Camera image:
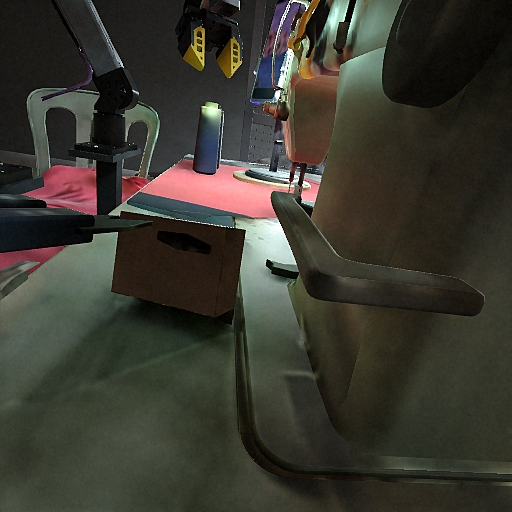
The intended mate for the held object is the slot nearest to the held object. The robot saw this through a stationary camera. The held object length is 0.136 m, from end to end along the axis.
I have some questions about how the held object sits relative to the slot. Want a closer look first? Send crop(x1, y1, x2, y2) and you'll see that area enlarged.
crop(0, 60, 290, 350)
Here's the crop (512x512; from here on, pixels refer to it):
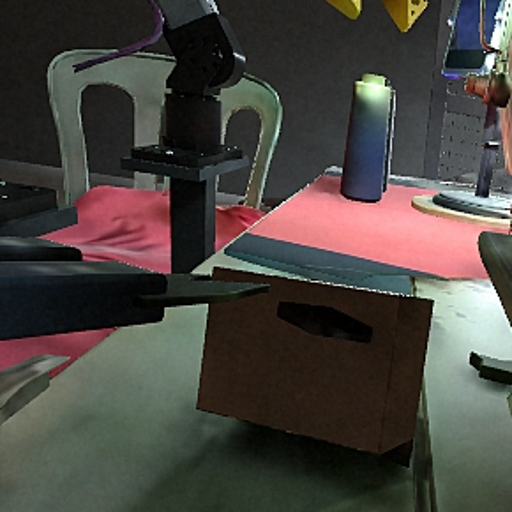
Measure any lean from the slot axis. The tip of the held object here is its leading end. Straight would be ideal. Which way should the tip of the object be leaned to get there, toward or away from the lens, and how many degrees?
Away from the lens, 3°
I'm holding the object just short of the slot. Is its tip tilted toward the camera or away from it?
Toward the camera.
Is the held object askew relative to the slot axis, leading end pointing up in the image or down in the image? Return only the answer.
up
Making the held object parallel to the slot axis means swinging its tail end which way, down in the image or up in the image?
up
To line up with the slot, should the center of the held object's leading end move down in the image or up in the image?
down
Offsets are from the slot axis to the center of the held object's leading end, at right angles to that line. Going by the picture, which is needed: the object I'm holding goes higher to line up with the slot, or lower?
lower
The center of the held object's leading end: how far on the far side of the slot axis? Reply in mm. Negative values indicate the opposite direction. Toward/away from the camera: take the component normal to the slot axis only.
1.4
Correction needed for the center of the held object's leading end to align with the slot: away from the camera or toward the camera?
toward
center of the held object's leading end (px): [240, 283]
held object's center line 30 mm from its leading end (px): [102, 289]
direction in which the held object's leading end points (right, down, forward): [0.36, -0.14, 0.92]
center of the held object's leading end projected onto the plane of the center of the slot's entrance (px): [320, 292]
